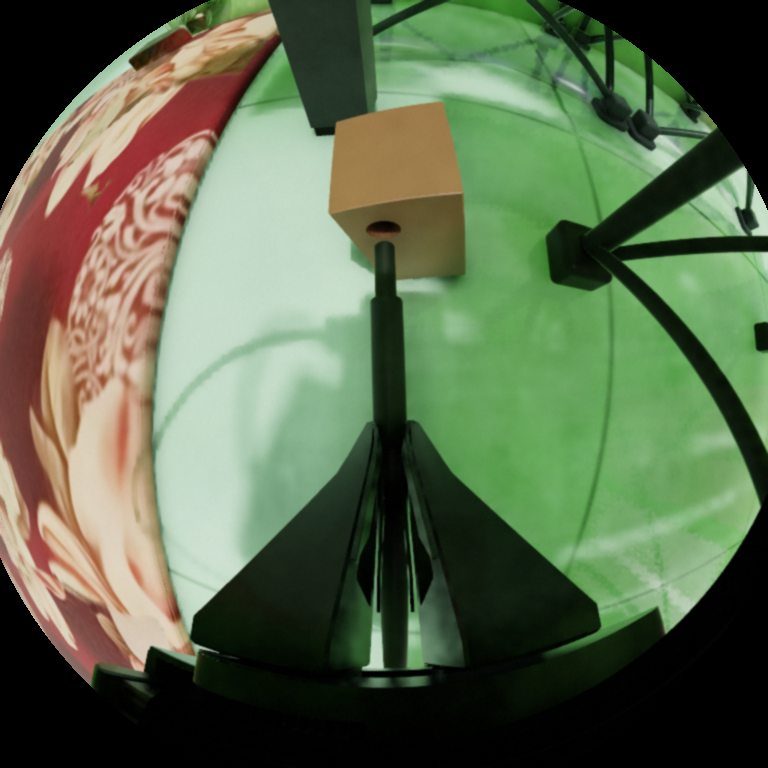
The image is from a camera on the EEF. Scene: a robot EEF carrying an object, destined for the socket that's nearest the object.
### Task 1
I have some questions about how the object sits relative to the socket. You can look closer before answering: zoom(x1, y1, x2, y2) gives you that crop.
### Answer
zoom(310, 200, 470, 360)
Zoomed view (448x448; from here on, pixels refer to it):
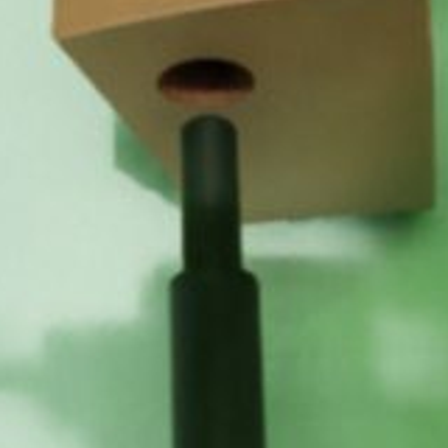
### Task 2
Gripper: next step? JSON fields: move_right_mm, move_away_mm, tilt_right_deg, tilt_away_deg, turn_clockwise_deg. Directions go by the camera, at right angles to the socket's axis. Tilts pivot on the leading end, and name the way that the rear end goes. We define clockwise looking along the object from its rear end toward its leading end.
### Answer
{"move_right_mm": -0.1, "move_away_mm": -5.5, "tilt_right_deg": 0, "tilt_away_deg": 2, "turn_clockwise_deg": 0}
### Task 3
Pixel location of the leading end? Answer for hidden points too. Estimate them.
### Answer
(208, 127)
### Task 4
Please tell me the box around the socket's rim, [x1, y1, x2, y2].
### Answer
[156, 58, 255, 107]
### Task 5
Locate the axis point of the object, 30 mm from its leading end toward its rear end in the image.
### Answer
(214, 335)
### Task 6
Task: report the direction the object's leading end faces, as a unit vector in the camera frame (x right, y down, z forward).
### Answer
[-0.03, -1.00, 0.04]
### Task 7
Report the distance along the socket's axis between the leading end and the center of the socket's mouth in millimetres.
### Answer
4 mm
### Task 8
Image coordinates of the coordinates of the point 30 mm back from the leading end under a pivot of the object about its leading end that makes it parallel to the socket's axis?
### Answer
(213, 337)
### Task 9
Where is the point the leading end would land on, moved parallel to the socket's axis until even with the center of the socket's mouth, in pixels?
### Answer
(207, 103)
